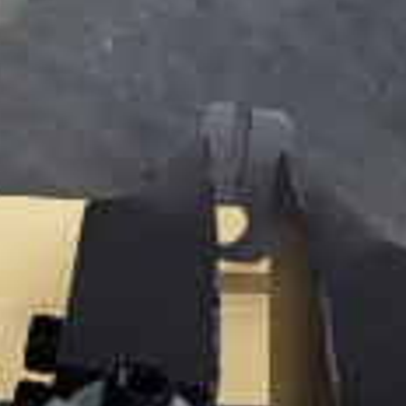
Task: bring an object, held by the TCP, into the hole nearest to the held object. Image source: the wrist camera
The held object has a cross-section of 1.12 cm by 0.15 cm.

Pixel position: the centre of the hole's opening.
x=225, y=281
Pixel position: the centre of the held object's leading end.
x=220, y=258
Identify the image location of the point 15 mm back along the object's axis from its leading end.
x=243, y=141
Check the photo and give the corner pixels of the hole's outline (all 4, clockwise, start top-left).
x=160, y=268, x=278, y=273, x=290, y=295, x=168, y=290
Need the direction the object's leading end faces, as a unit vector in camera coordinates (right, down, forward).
[-0.16, 0.95, 0.26]
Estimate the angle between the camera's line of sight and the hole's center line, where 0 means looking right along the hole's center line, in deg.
62 degrees
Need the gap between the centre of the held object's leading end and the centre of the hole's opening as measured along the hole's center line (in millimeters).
3 mm
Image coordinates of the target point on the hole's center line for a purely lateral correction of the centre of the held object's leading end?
x=229, y=259
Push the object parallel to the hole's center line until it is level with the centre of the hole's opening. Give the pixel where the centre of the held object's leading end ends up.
x=216, y=281
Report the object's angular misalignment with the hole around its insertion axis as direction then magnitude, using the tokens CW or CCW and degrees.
CW 12
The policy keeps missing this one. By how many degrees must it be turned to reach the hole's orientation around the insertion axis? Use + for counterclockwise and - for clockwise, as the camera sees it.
12°
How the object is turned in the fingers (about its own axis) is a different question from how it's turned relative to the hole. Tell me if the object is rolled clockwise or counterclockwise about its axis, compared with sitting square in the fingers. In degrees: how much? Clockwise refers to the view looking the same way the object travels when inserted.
0 degrees
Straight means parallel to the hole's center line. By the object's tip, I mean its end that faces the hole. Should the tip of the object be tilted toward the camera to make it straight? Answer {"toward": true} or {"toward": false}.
{"toward": false}
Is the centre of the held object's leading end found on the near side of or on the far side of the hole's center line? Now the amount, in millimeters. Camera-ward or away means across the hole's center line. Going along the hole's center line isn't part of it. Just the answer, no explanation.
0 mm
